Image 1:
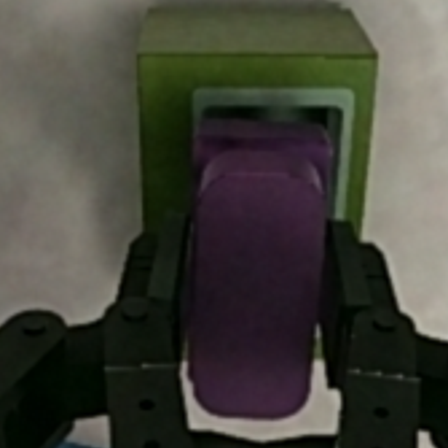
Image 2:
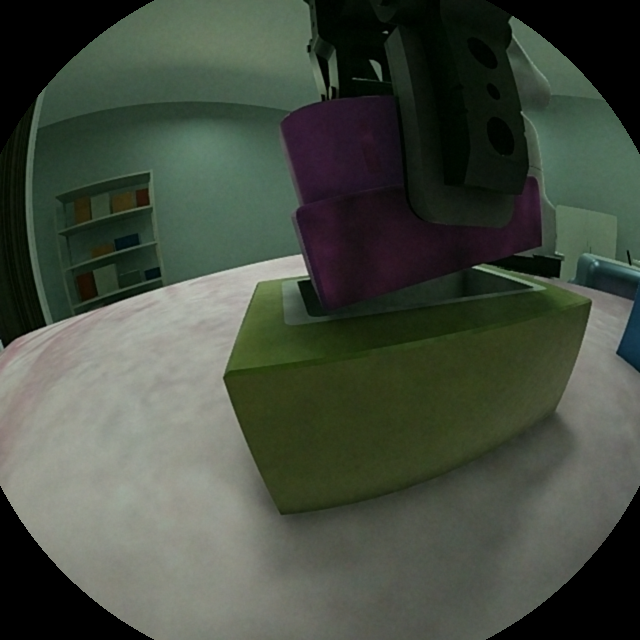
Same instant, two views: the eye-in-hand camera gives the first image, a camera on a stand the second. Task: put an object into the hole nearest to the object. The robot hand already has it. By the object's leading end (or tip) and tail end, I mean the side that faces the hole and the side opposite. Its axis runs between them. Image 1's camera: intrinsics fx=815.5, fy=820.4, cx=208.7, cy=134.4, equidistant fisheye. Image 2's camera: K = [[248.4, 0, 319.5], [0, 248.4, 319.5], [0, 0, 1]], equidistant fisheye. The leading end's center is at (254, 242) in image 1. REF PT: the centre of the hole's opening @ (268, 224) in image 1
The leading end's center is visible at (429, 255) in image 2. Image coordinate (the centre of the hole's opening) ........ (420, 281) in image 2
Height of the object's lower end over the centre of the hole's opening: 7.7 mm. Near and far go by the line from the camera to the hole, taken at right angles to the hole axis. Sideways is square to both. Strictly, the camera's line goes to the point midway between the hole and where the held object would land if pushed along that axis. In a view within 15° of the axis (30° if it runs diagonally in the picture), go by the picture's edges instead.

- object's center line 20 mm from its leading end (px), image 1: (255, 273)
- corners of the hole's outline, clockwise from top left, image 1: (202, 105), (344, 106), (324, 325), (201, 326)
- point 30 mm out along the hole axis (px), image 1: (278, 291)
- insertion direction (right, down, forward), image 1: [-0.01, -0.41, 0.91]
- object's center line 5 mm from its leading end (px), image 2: (427, 236)
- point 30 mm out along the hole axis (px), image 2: (416, 173)
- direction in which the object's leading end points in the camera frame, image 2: [0.26, 0.87, 0.43]
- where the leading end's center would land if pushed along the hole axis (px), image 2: (429, 284)
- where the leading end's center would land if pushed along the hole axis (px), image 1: (253, 226)
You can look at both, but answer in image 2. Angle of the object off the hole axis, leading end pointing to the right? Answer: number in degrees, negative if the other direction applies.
8
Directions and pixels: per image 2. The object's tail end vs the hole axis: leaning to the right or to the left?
left
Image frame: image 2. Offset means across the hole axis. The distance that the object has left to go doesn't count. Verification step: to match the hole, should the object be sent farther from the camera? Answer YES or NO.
YES
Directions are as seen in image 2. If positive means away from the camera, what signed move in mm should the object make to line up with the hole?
+3.1 mm
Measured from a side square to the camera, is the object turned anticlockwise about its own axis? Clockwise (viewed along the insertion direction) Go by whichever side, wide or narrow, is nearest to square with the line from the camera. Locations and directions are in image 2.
yes
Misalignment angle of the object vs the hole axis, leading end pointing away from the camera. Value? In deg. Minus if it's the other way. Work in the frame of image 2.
9
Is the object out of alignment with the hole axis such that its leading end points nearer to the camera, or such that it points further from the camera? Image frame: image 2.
further
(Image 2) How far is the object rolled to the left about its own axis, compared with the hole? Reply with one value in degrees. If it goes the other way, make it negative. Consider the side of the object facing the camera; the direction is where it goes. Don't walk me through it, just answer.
1
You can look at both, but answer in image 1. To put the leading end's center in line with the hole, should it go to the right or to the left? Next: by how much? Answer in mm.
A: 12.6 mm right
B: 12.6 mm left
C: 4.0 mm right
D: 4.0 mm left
C
